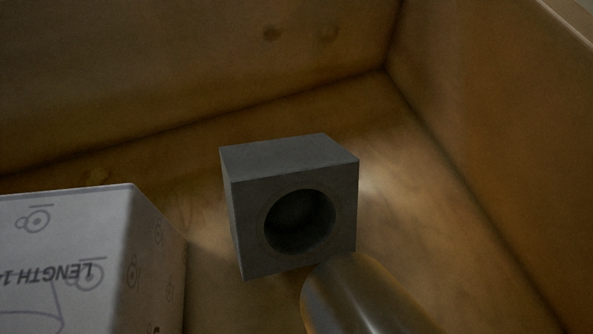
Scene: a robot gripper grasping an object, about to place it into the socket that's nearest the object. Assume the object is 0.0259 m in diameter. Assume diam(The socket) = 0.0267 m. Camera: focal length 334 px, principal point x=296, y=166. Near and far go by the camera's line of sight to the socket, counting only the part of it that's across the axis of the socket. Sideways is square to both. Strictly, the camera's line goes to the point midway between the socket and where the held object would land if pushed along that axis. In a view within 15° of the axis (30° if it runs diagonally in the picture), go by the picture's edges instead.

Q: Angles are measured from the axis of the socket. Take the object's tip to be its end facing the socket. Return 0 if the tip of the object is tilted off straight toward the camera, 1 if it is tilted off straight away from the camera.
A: 1
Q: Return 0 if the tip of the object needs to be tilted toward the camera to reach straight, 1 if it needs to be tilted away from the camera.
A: 0
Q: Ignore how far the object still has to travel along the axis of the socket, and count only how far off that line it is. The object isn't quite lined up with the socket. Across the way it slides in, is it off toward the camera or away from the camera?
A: away
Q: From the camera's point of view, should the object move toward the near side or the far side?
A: Toward the near side.
